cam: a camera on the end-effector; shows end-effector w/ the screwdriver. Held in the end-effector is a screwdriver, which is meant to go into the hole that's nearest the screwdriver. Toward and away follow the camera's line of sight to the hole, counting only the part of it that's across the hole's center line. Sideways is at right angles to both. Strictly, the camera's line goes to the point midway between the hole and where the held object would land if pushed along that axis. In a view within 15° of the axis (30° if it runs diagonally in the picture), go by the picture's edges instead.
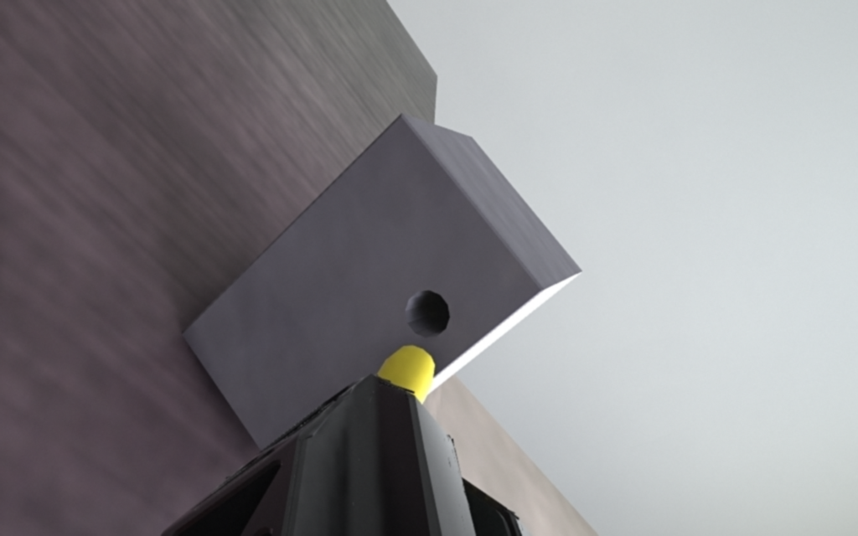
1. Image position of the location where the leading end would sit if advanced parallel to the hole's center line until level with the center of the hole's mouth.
(457, 339)
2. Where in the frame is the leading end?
(415, 361)
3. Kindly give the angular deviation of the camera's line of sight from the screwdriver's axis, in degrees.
48 degrees
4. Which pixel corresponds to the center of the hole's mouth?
(427, 314)
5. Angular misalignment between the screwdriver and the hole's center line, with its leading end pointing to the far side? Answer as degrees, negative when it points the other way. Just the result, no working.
-16
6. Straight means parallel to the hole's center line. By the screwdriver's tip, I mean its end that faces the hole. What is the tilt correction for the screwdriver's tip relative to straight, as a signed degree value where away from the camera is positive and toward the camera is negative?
+16°
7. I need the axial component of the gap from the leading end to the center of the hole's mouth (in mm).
20.9 mm
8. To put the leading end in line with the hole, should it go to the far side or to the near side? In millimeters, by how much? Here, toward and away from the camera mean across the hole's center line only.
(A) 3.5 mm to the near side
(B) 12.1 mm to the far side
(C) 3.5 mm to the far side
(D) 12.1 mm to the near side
C
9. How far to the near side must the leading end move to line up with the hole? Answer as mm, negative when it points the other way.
-3.5
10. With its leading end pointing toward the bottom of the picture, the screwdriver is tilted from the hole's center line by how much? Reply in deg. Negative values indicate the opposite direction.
-25
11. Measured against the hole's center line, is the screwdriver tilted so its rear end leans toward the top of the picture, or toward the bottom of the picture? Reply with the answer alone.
Down
